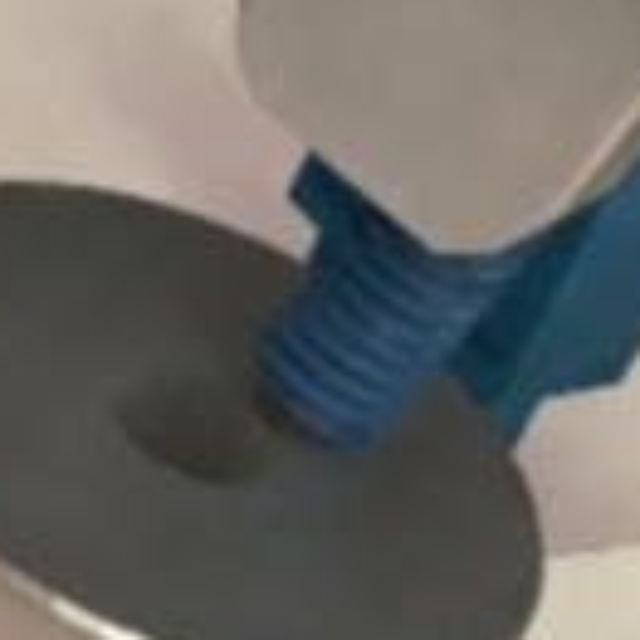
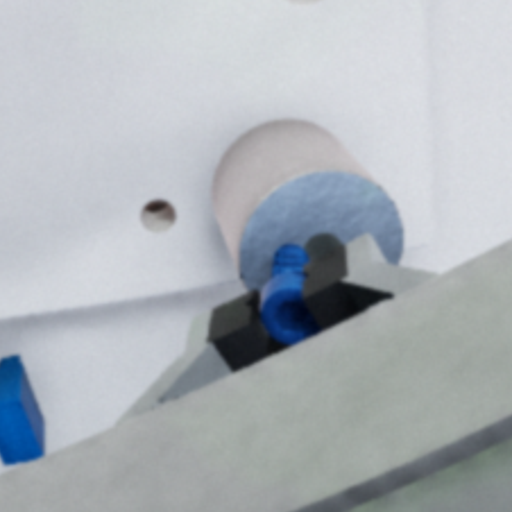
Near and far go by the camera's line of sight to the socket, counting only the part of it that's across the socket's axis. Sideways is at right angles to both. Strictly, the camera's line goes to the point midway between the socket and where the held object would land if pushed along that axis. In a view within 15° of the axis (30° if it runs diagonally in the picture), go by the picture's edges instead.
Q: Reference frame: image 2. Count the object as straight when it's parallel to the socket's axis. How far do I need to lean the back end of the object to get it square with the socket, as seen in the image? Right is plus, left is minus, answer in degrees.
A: 10°

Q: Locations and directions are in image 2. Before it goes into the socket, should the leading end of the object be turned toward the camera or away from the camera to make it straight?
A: toward

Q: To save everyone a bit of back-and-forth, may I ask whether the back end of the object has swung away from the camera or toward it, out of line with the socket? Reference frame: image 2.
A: Toward

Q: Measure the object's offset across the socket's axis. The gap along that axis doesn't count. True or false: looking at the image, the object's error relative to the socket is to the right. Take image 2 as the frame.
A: False

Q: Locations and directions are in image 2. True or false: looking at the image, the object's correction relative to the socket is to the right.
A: True
